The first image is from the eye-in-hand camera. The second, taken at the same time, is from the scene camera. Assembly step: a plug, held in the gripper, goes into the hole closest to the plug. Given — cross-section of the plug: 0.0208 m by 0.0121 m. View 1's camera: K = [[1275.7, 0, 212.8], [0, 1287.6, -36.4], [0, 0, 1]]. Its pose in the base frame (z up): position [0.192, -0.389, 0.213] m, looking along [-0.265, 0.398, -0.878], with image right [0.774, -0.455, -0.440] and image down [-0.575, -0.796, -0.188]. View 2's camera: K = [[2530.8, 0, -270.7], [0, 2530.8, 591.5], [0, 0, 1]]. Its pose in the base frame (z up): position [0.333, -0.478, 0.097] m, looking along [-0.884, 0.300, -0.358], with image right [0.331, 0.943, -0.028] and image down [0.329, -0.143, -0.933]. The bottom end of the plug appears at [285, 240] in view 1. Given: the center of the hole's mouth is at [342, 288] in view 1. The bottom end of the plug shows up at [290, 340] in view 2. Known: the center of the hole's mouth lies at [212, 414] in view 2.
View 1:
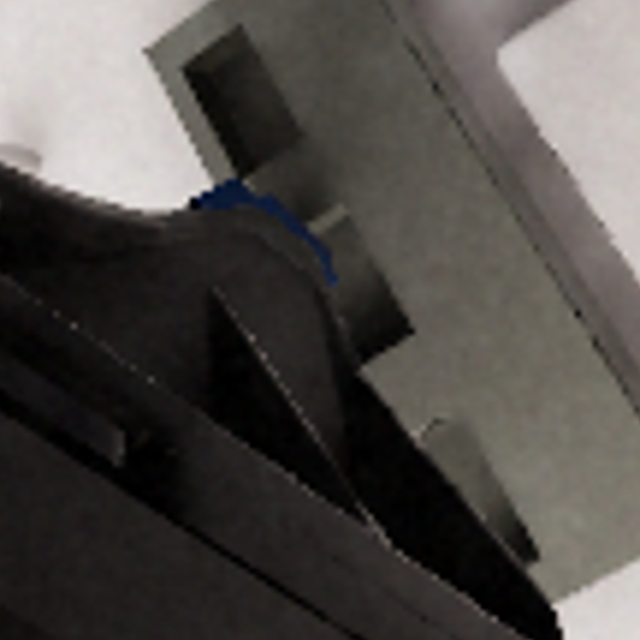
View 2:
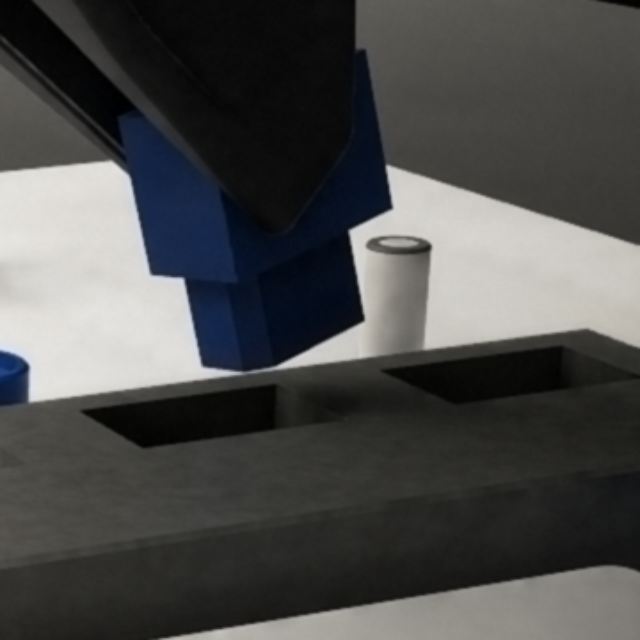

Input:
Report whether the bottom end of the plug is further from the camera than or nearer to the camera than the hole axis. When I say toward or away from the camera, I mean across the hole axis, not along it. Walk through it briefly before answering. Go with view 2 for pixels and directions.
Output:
View 2: leading end at [290, 340], hole at [212, 414]
View 1: leading end at [285, 240], hole at [342, 288]
Let g be the gap along the axis, d the offset away from view 2's camera, and s the offset to the right in view 2
s ≈ 7.1 mm
In view 2 it looks 7.4 mm out along the axis: 0.96 g + 0.29 d = 7.4
In view 1 it looks 7.8 mm out along the axis: 0.35 g + 0.93 d - 0.1 s = 7.8
Solving: g = 5.6 mm, d = 7.1 mm
Answer: further
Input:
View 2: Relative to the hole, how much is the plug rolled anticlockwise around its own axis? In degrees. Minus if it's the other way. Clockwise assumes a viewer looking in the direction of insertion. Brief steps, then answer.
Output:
Across its leading end, its midline runs from [229, 370] to [349, 310]
Matched to the hole, that would run from [217, 367] to [362, 313]
So it's rolled about 14° anticlockwise
Answer: 14
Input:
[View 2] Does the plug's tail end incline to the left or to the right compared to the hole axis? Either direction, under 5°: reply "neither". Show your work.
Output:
Leading end at [290, 340]
10 mm back along its center line: [271, 242]
If it were straight, that would be at [295, 239]
The difference has a component of 23.9 px to the left
At about 10.68 px/mm, that's 23.9 / 10.68 = 2.2 mm
Its tail end leans asin(2.2 / 10) = 13° that way, so its leading end points to the right
Answer: left
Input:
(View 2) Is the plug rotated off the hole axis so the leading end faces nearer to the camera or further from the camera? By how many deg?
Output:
further, 3°
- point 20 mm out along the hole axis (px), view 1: [292, 293]
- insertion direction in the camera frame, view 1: [0.44, 0.19, 0.88]
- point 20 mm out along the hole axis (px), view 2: [221, 209]
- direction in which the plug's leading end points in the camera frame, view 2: [0.26, 0.90, 0.35]
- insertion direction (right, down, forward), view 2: [0.03, 0.93, 0.36]
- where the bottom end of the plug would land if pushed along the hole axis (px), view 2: [287, 396]
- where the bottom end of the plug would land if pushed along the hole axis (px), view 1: [299, 240]
